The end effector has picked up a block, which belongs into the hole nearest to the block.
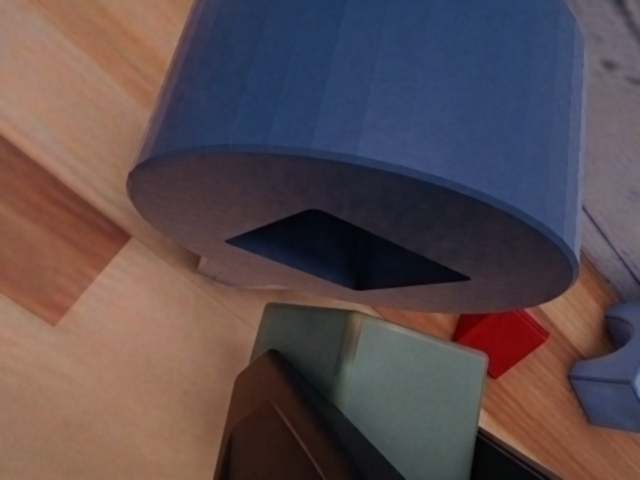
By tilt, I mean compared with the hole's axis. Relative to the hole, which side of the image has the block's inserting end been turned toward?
Right
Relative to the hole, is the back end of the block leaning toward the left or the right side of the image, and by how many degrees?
Toward the left side, 3 degrees
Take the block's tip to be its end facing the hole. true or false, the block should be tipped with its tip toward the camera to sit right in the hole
false
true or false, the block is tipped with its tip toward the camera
true
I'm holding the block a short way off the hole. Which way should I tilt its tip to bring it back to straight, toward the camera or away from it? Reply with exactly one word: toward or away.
away
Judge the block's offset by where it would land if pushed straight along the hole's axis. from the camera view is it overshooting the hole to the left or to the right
to the right
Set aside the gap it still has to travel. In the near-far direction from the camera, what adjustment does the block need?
Move it nearer the camera.
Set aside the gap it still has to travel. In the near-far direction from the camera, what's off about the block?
It's too far from the camera.
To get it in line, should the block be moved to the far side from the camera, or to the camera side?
To the camera side, 3.2 mm.
